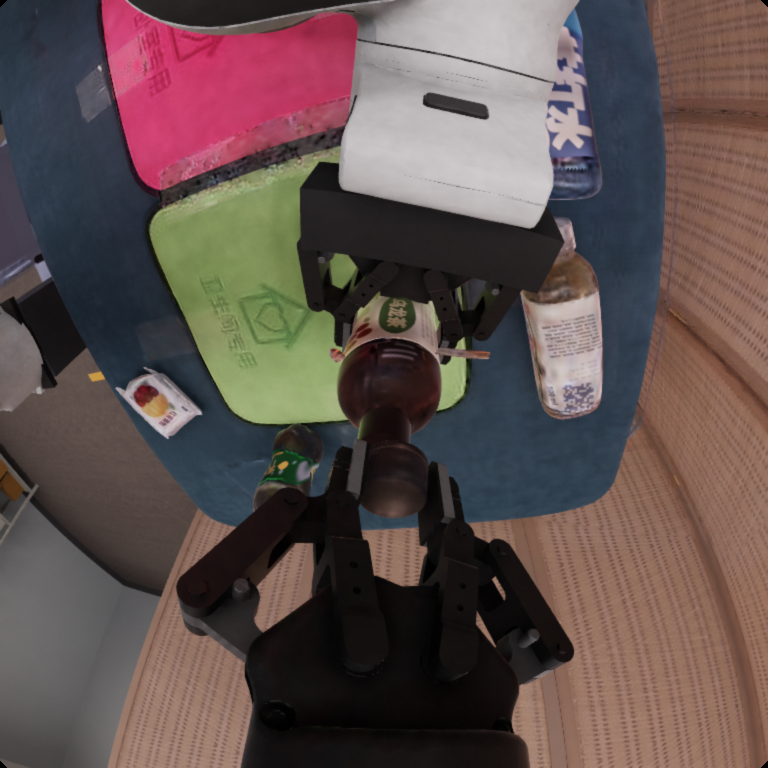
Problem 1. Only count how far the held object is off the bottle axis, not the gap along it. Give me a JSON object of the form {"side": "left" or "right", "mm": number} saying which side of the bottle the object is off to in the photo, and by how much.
{"side": "right", "mm": 6.6}
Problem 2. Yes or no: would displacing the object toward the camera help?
No
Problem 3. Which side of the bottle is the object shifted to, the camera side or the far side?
The camera side, 2.5 mm.
